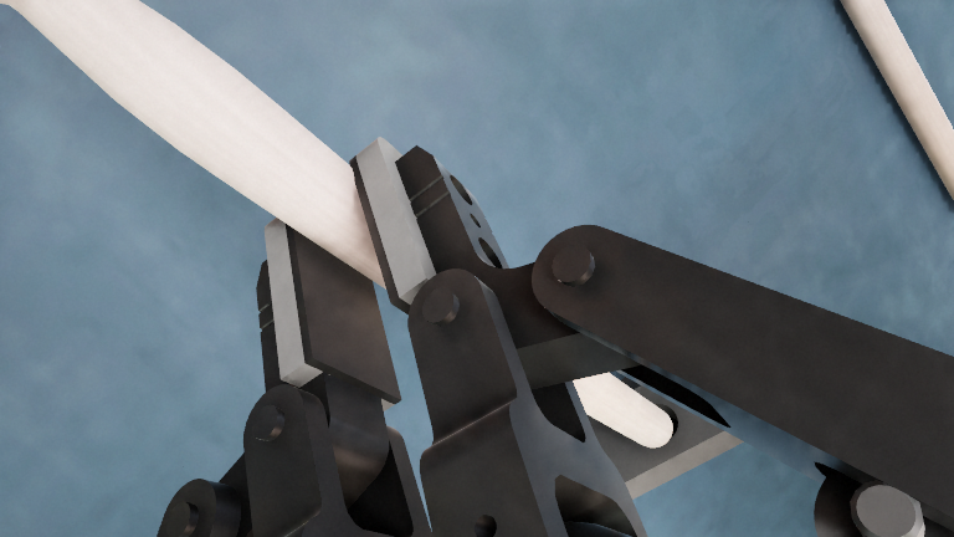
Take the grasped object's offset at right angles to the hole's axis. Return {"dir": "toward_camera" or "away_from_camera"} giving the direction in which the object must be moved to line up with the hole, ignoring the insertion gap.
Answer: {"dir": "away_from_camera"}
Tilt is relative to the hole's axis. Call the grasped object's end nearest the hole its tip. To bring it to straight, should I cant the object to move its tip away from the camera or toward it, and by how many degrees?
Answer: Tip toward the camera, 5.0°
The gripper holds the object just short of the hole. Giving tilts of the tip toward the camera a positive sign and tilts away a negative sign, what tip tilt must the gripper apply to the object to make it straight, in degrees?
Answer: +5.0°
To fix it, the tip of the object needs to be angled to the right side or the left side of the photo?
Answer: It needs to be angled to the left side.
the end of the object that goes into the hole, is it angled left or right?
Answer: right
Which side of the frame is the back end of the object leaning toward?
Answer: Left
